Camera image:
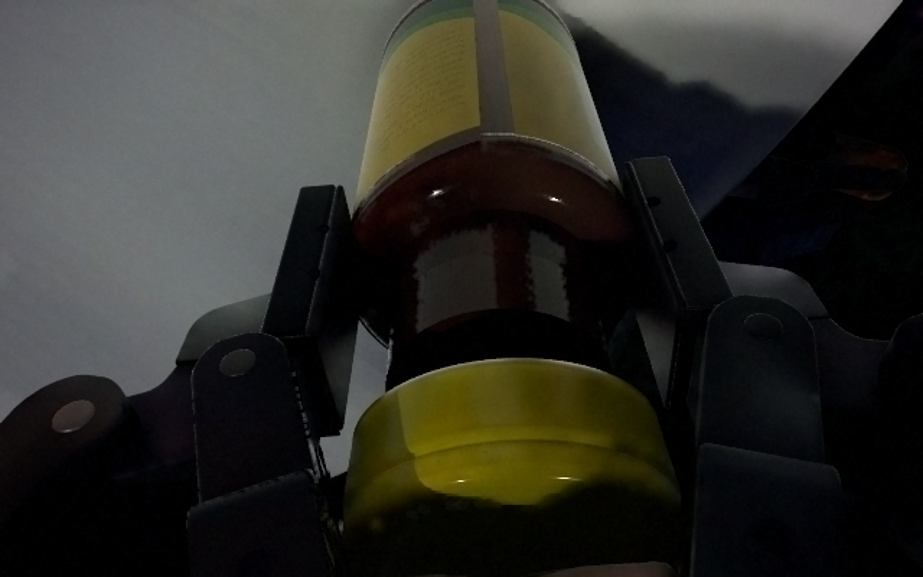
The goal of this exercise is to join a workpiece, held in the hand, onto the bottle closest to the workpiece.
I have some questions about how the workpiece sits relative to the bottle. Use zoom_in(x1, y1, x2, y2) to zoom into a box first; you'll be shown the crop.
zoom_in(290, 87, 780, 577)
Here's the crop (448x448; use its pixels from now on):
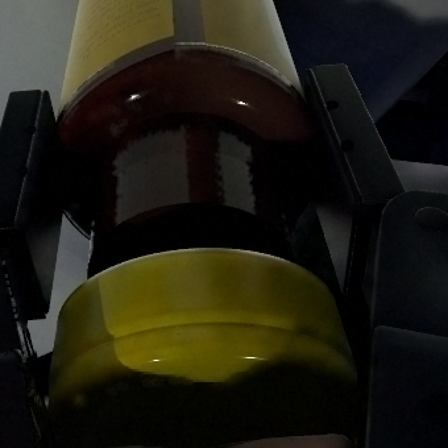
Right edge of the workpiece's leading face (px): (336,320)
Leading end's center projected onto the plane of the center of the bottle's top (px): (192,275)
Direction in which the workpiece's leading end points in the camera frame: [-0.03, -0.75, 0.67]
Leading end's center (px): (196,329)
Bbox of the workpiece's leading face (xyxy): [57, 248, 336, 388]

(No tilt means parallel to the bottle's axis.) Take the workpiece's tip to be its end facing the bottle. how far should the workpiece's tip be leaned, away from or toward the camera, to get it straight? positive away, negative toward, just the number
+7°

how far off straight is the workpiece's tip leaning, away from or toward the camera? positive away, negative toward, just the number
-7°
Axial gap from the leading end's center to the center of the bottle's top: 1.0 cm
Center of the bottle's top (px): (191,278)
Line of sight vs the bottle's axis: 50°
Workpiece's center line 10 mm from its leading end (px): (201,397)
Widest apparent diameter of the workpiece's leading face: 280 px
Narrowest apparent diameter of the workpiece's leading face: 140 px
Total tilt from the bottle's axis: 7°
